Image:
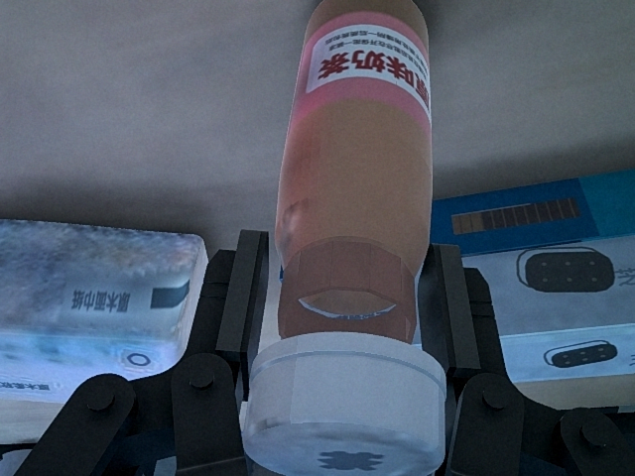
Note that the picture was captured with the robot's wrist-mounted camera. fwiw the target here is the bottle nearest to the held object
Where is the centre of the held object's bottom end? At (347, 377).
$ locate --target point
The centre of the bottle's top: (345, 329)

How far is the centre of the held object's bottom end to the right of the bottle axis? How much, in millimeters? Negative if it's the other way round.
0.7
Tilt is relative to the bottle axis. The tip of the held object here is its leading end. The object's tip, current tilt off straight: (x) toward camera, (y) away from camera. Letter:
x
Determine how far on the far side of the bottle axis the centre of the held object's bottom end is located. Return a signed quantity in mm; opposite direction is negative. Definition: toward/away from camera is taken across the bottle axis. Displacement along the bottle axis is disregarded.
-11.4
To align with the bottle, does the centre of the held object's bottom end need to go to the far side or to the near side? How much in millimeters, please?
Far side, 11.4 mm
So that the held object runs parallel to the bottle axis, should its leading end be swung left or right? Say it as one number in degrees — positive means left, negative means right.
1
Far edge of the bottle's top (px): (344, 366)
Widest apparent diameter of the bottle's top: 139 px
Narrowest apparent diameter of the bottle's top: 78 px
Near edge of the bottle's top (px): (346, 286)
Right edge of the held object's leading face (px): (444, 382)
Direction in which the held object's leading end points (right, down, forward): [0.08, -0.79, 0.60]
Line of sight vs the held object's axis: 66 degrees
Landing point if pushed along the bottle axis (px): (349, 302)
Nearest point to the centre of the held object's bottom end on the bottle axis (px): (343, 402)
